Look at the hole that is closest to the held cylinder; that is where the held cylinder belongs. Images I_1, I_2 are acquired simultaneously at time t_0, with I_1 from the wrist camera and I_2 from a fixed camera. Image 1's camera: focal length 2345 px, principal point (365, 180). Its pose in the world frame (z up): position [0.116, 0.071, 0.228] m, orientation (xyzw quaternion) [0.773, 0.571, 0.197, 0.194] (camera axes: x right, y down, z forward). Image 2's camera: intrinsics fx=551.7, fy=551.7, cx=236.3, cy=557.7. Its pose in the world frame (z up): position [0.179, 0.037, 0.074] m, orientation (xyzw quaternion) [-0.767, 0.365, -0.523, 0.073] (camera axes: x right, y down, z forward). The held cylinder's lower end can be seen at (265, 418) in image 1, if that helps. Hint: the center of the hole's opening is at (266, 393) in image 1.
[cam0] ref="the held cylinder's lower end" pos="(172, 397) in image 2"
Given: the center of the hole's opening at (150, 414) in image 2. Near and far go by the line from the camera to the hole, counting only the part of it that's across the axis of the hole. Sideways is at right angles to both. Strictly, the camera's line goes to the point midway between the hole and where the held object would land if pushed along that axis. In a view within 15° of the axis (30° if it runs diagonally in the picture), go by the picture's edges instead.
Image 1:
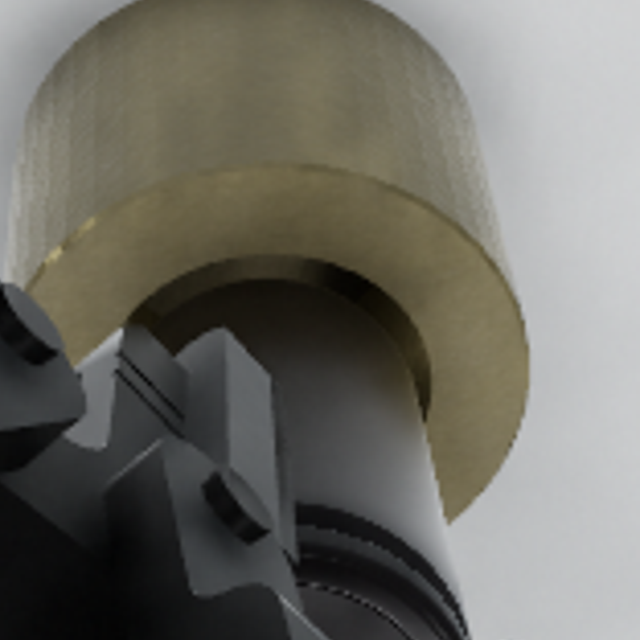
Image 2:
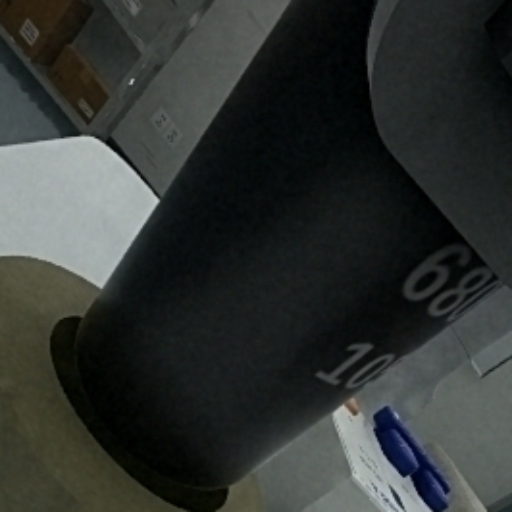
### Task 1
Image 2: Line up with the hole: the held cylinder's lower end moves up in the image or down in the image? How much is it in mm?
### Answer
0.2 mm up
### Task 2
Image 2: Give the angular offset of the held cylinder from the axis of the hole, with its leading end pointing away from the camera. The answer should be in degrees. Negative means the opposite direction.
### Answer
+16
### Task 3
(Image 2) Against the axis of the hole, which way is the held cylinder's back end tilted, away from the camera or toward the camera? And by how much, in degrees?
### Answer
16° toward
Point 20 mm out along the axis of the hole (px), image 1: (276, 522)
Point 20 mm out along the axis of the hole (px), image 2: (257, 319)
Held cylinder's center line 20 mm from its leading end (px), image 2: (268, 297)
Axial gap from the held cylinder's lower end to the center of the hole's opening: 4.3 mm
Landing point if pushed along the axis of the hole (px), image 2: (151, 416)
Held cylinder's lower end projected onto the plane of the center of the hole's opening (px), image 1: (263, 392)
